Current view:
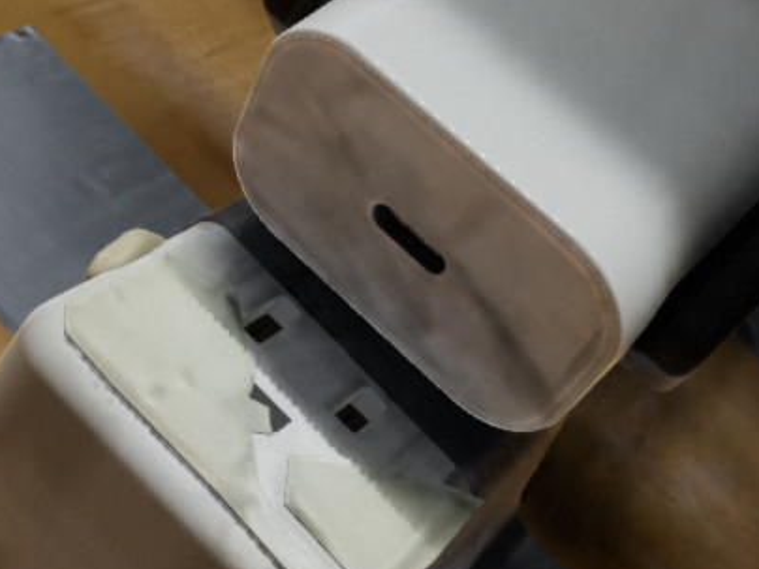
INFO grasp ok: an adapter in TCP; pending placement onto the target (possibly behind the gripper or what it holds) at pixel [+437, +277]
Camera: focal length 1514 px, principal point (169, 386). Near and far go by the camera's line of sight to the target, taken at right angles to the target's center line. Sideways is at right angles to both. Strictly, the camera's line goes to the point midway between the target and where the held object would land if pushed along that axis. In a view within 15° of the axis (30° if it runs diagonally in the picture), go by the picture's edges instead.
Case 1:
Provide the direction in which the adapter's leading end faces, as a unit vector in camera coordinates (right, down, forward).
[-0.21, 0.49, 0.85]
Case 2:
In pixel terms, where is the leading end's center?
(482, 215)
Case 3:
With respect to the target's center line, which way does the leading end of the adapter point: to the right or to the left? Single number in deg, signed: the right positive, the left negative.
6
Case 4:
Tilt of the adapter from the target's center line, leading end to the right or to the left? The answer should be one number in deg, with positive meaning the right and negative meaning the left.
6
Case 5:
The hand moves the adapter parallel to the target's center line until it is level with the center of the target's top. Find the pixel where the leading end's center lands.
(420, 285)
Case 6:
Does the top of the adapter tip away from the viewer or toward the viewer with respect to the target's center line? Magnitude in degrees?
toward, 20 degrees
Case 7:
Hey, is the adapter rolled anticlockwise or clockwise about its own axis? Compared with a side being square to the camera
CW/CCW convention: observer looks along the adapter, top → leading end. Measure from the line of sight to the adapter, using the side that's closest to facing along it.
clockwise
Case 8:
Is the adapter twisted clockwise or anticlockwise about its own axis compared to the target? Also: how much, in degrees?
clockwise, 1 degree
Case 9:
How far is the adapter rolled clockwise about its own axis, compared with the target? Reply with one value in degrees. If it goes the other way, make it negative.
1
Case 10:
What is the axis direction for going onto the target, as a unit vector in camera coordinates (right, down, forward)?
[-0.48, 0.61, 0.63]
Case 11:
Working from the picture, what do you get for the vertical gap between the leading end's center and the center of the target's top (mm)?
11.4 mm
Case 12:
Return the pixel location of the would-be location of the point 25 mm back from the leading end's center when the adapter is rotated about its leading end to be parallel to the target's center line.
(640, 39)
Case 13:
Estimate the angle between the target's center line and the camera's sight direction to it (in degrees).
60 degrees
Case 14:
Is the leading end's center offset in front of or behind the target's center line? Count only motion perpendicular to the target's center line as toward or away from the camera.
in front
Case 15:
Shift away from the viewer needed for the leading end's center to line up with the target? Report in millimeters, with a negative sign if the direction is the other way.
3.8
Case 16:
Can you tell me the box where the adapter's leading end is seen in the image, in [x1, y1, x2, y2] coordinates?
[239, 30, 706, 435]
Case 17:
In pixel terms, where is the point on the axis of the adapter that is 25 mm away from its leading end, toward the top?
(586, 59)
